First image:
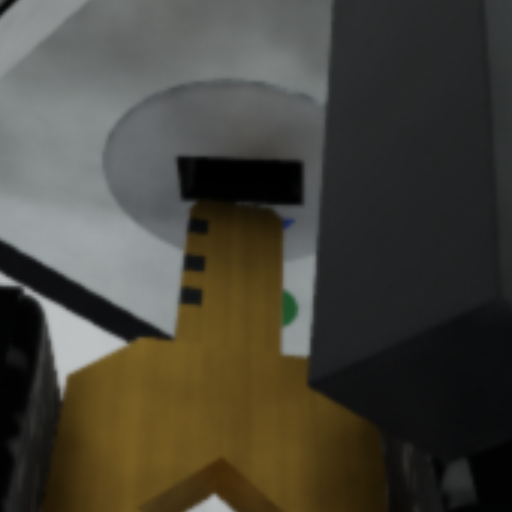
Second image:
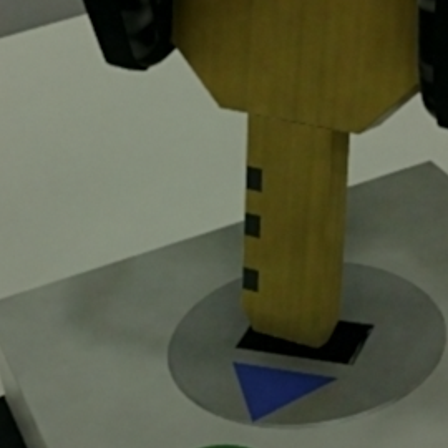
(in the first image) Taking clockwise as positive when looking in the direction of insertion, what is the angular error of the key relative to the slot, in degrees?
9°
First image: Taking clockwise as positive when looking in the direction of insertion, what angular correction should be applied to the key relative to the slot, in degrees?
-9°
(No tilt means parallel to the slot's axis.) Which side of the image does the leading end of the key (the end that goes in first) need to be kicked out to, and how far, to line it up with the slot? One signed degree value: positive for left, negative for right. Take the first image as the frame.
-2°
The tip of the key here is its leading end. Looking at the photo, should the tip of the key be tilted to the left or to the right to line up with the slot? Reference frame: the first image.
To the right.
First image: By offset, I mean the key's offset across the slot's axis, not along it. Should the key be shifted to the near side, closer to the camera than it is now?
Yes
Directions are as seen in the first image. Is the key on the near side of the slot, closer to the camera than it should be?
No
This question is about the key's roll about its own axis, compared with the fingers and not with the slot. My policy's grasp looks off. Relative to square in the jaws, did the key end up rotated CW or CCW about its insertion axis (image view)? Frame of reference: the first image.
CW
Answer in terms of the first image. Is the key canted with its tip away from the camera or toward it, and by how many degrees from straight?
Tip away from the camera, 15°
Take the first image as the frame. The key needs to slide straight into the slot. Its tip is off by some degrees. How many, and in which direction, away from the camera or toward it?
15 degrees, away from the camera.
